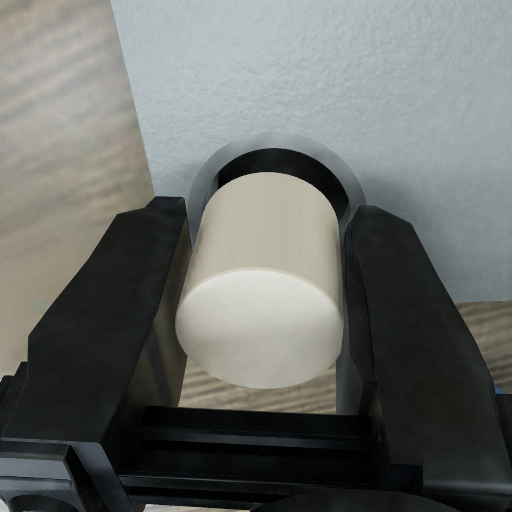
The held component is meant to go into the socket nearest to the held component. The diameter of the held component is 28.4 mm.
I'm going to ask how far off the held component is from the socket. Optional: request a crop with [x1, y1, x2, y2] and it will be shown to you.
[140, 120, 410, 390]
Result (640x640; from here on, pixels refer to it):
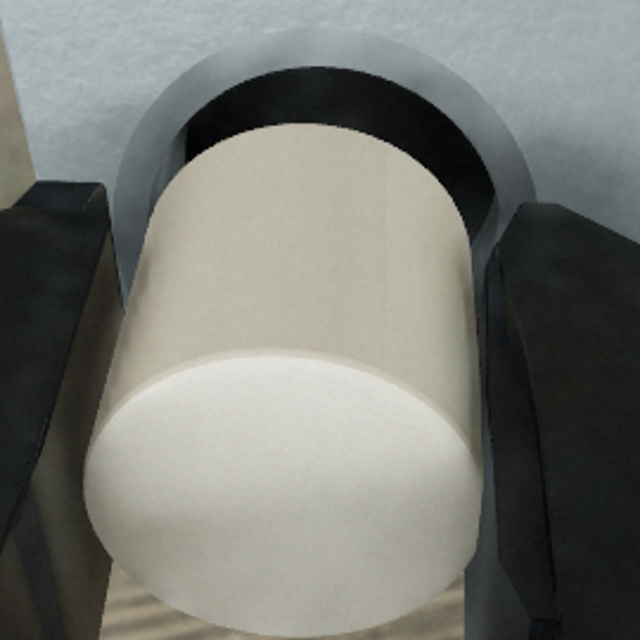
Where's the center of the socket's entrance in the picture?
(321, 239)
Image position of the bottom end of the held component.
(307, 262)
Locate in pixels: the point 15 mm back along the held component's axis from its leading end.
(296, 373)
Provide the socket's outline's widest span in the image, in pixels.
355
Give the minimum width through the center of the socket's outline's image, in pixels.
321
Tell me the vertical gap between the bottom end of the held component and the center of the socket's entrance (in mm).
4.7
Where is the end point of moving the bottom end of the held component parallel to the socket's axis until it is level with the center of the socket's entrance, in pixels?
(312, 240)
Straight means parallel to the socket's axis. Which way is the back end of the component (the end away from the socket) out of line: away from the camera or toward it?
Away from the camera
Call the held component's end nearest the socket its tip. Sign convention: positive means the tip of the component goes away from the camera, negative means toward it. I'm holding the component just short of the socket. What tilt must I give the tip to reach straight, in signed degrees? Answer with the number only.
9
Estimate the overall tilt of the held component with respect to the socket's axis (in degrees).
10
